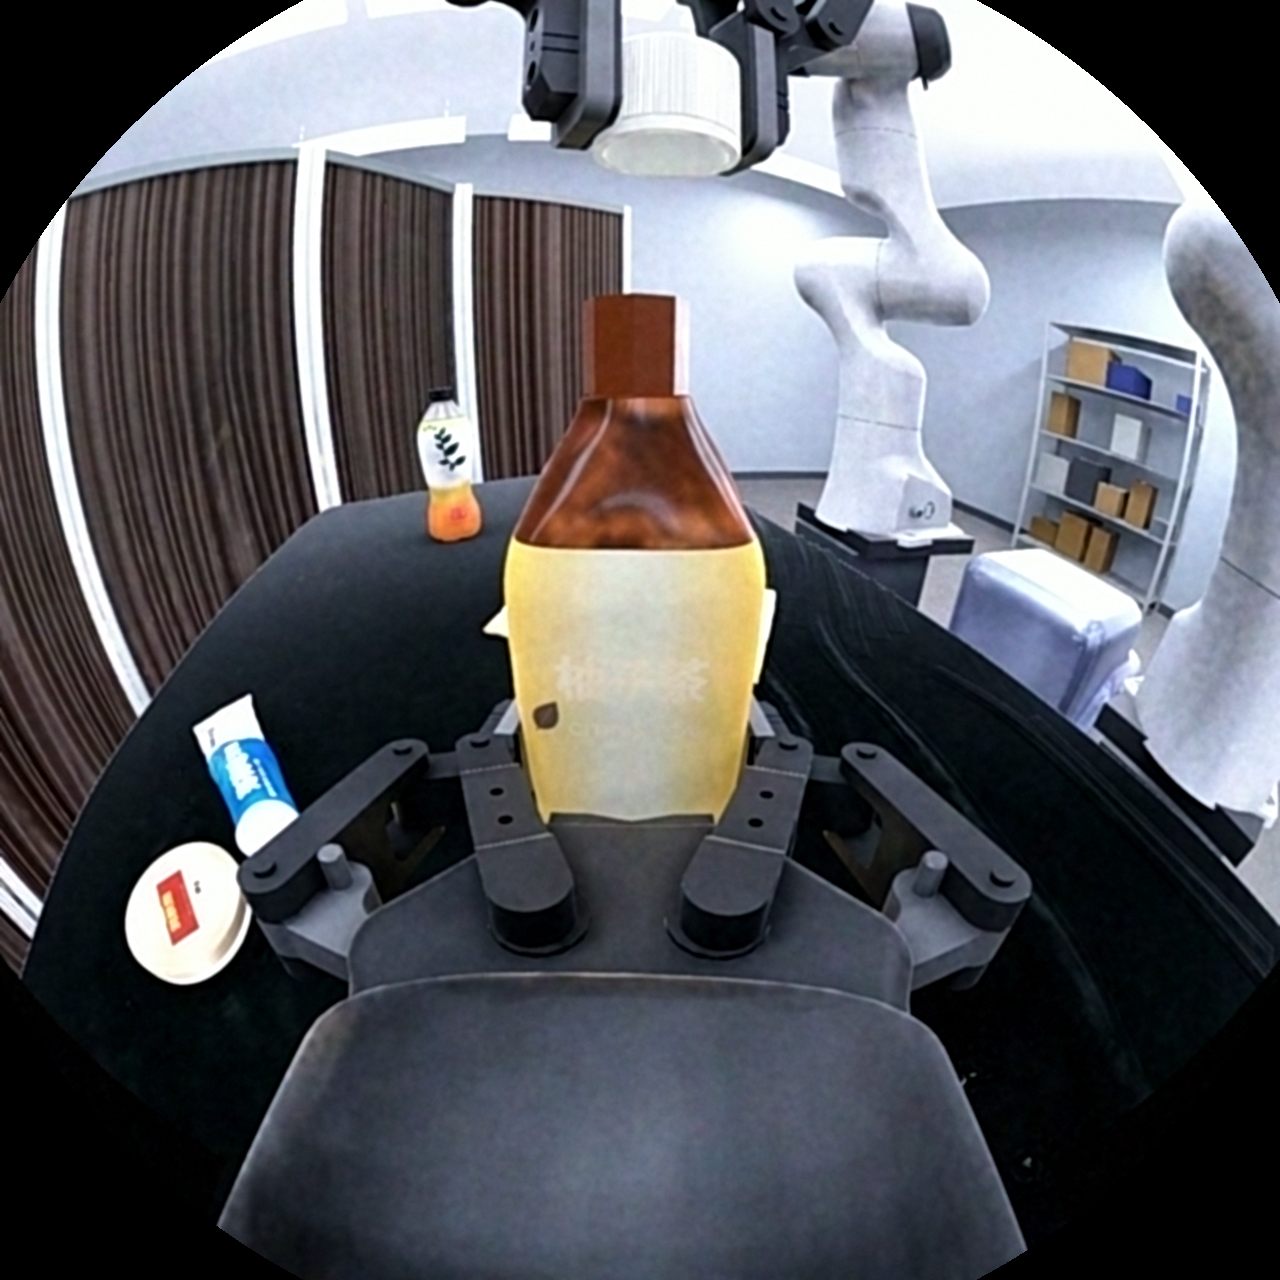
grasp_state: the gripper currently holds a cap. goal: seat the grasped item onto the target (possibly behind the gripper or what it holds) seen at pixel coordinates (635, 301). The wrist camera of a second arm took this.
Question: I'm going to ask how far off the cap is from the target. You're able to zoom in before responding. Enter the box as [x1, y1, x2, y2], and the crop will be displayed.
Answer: [530, 50, 850, 370]
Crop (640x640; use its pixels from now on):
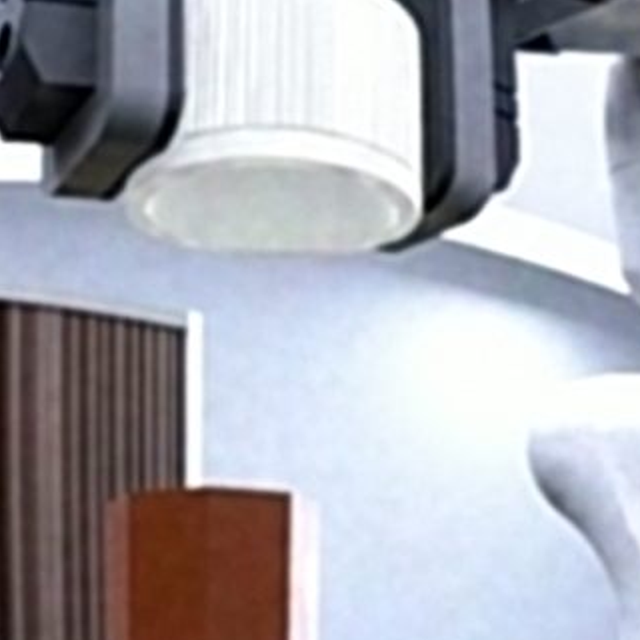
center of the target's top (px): (211, 502)
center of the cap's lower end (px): (272, 212)
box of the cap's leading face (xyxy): [124, 157, 420, 257]
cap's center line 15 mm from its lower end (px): (274, 100)
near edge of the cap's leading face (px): (277, 157)
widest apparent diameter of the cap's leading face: 296 px
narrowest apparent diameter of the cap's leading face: 99 px
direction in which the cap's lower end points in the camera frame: [-0.02, 0.84, 0.54]
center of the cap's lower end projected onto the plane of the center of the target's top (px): (272, 485)

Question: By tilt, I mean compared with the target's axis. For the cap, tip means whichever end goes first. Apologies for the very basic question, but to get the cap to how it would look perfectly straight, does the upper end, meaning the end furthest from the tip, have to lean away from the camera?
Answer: Yes

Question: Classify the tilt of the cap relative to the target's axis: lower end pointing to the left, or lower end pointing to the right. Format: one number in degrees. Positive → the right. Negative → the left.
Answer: -0.9

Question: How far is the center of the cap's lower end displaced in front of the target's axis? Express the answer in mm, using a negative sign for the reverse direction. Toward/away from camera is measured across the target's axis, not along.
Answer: +12
